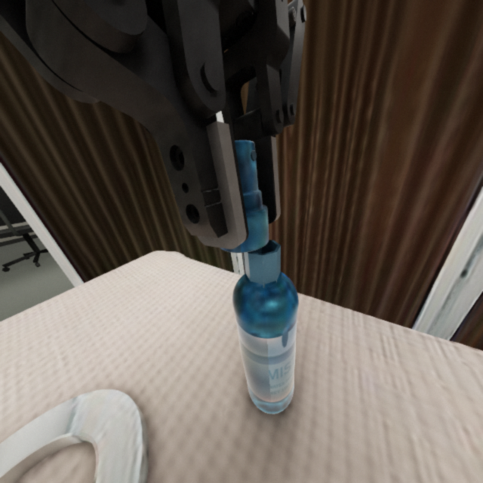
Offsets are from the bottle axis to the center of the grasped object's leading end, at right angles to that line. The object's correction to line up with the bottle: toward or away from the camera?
Away
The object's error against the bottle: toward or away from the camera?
Toward
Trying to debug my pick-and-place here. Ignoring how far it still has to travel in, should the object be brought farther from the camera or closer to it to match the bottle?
Farther
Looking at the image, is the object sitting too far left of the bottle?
Yes
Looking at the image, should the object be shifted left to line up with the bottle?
No
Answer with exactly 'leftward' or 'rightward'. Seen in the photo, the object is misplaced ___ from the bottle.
leftward
